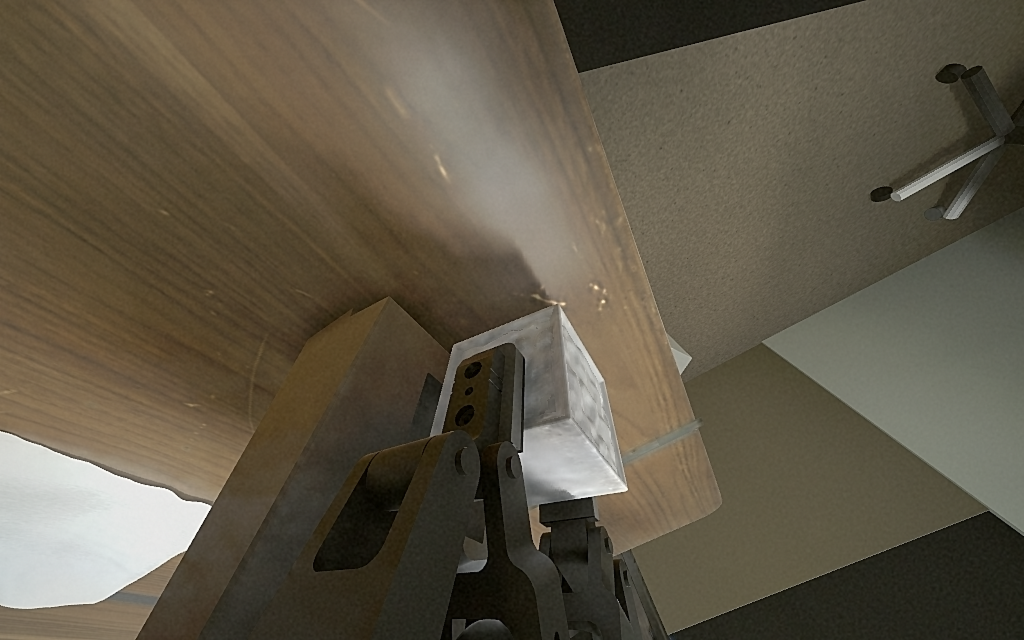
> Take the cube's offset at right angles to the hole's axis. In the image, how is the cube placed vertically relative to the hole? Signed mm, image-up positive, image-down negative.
+10 mm

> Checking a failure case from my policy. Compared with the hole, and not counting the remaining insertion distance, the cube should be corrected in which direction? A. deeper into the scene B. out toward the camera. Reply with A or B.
B

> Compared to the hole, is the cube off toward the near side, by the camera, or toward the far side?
Toward the far side, 4 mm.
